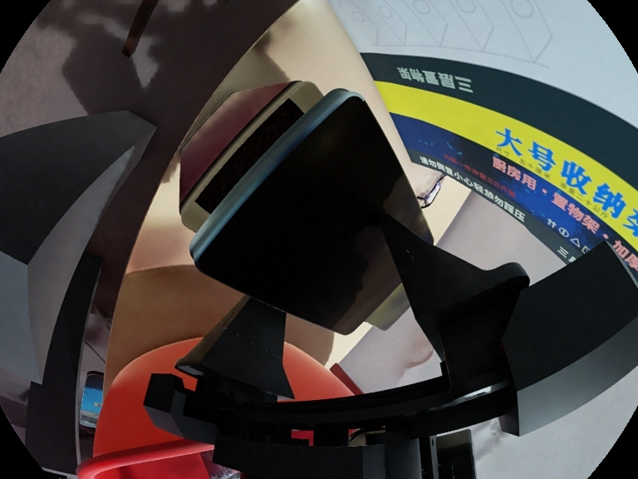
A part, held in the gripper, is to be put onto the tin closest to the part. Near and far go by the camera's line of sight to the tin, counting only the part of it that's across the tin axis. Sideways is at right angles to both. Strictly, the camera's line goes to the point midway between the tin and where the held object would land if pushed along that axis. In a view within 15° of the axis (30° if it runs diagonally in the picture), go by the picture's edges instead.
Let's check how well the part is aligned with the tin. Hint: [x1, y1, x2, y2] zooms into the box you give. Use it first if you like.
[130, 0, 500, 370]
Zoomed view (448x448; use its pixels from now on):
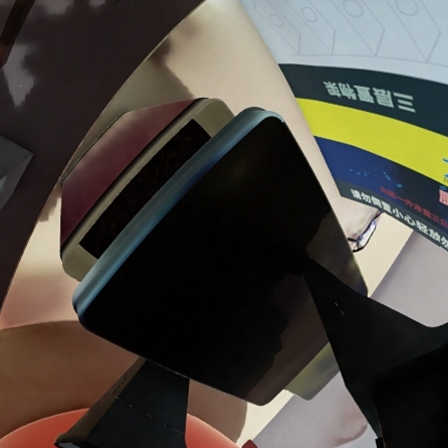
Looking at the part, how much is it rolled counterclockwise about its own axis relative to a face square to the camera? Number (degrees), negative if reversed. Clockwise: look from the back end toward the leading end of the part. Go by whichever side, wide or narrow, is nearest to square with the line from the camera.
-1
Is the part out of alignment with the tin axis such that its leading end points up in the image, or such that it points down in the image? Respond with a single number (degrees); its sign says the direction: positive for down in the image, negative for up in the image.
-1
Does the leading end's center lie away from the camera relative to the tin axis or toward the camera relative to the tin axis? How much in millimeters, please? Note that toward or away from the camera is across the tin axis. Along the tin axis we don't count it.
7.1 mm away
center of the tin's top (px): x=227, y=262
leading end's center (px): x=256, y=292
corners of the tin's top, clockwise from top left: x=217, y=90, x=331, y=262, x=233, y=369, x=54, y=268
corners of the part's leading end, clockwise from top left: x=256, y=97, x=360, y=285, x=253, y=398, x=62, y=304
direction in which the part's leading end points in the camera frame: [-0.47, -0.49, 0.74]
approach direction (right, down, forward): [-0.49, -0.48, 0.73]
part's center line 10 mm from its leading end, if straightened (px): x=270, y=304
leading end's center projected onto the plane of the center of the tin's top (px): x=234, y=272
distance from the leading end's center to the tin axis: 7.2 mm
